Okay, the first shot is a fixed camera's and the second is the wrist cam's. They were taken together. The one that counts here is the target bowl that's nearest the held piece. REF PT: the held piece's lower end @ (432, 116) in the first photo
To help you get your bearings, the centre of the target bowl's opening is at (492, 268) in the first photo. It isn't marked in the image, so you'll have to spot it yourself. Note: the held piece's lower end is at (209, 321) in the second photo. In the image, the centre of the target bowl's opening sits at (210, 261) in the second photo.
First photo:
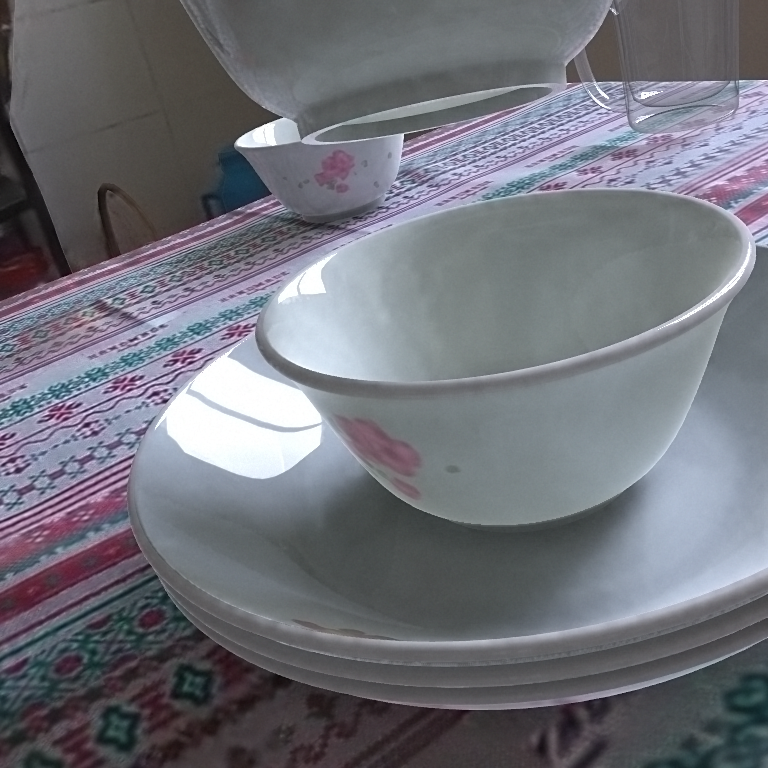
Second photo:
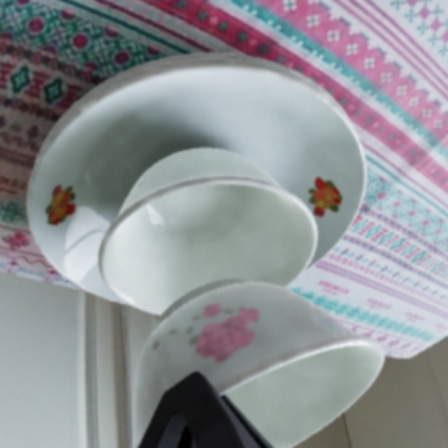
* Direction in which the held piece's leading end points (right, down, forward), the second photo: [-0.37, -0.72, 0.58]
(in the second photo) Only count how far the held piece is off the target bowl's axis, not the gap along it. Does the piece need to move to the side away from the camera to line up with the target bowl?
Yes
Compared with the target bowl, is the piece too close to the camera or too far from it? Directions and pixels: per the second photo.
Too close
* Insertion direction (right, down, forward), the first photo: [0.23, 0.87, 0.44]
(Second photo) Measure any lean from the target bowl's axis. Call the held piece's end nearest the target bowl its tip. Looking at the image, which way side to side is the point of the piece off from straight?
Left
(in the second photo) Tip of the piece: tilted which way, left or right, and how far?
16° to the left
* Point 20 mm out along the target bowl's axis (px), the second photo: (216, 295)
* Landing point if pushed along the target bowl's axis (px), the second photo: (199, 256)
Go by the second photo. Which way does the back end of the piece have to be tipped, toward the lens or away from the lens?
Away from the lens
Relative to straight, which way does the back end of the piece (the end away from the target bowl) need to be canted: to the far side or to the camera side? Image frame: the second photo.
Far side
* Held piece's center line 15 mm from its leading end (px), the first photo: (418, 38)
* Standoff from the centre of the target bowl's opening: 35.7 mm
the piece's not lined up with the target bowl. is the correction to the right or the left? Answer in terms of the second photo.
to the right
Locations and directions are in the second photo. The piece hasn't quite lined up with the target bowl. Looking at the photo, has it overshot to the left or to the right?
It has overshot to the left.
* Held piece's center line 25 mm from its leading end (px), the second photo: (233, 368)
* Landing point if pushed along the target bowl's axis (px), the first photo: (465, 280)
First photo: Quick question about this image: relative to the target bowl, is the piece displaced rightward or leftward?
It's displaced leftward.
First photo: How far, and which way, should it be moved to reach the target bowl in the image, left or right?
6.2 mm right
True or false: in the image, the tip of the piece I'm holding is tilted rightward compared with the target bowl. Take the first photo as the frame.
False
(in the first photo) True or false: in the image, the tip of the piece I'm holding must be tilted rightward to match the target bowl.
True
